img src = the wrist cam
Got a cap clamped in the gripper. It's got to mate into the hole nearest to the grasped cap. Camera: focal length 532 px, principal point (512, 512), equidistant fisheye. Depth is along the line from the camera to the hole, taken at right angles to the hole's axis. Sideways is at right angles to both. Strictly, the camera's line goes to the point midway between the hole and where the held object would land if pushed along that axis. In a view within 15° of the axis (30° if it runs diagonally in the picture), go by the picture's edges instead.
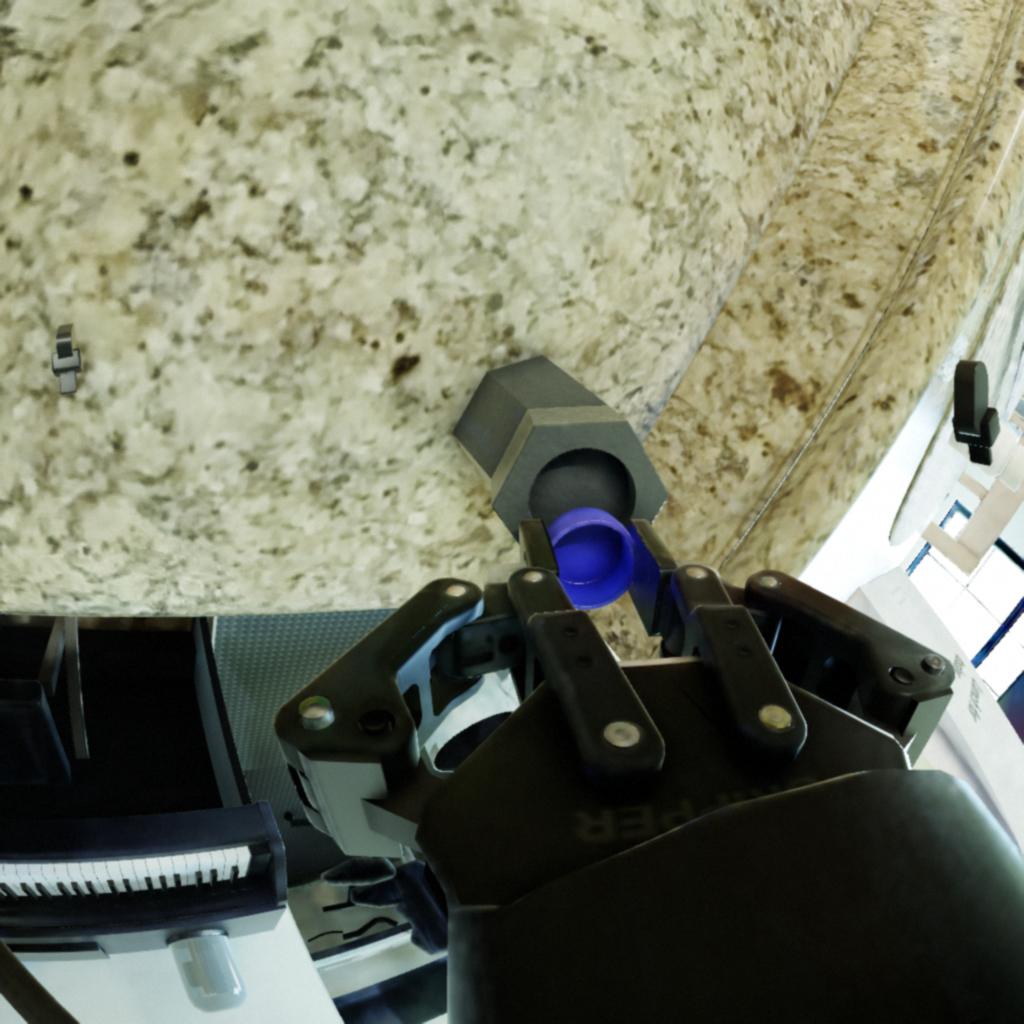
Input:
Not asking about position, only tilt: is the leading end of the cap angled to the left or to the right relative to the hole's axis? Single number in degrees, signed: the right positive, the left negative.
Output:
-2
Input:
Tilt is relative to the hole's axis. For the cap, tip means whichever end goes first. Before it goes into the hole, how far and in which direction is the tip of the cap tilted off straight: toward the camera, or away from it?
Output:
3° away from the camera
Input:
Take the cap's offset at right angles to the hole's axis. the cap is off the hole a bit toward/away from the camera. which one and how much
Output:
away, 13.0 mm
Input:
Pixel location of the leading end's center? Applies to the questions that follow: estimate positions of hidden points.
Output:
(582, 546)
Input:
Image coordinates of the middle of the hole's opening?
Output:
(583, 501)
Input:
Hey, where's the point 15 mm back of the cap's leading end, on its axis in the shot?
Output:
(591, 565)
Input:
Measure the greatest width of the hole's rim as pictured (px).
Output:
110 px
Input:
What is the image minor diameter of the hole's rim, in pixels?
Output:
99 px
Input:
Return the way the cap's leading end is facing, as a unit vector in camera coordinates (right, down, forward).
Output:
[-0.05, -0.31, 0.95]
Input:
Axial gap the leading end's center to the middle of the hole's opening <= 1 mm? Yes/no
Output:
no
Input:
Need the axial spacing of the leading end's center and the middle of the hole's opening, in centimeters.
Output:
0.43 cm
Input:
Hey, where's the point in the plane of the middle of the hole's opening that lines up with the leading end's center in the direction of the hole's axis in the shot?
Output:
(580, 541)
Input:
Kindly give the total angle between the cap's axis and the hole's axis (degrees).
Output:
3°
